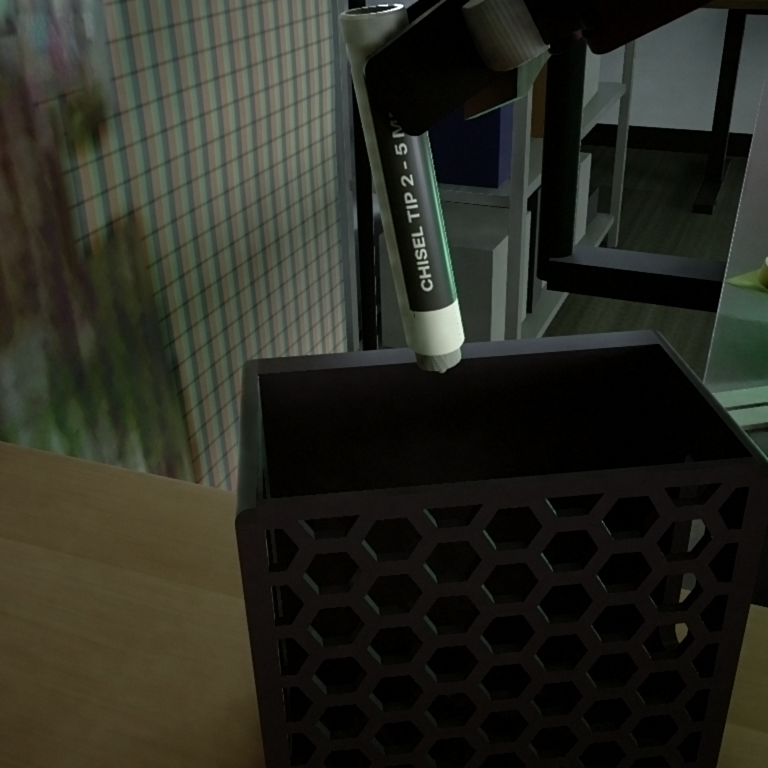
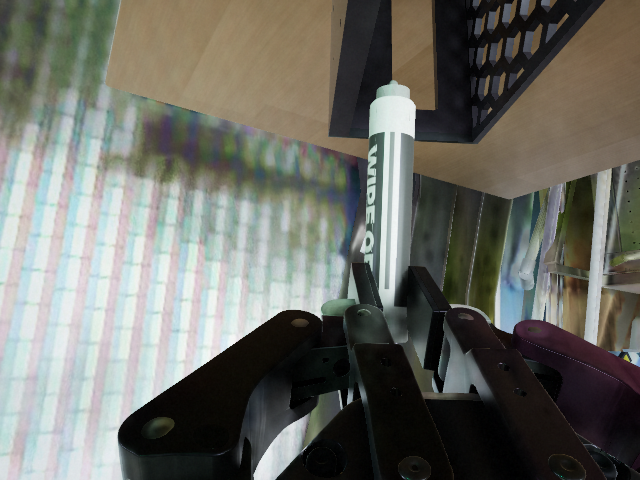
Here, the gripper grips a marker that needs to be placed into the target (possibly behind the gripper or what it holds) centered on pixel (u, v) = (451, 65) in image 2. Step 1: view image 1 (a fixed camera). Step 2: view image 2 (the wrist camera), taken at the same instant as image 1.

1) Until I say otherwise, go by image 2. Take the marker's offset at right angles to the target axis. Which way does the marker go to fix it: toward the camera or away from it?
Toward the camera, 2 mm.
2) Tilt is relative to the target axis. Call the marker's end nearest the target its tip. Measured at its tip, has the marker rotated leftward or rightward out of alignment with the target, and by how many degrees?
Rightward, 3°
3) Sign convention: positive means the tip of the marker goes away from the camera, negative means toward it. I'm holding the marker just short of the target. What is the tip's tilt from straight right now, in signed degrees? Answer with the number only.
-9
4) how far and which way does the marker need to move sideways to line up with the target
22 mm right
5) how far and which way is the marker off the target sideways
22 mm left
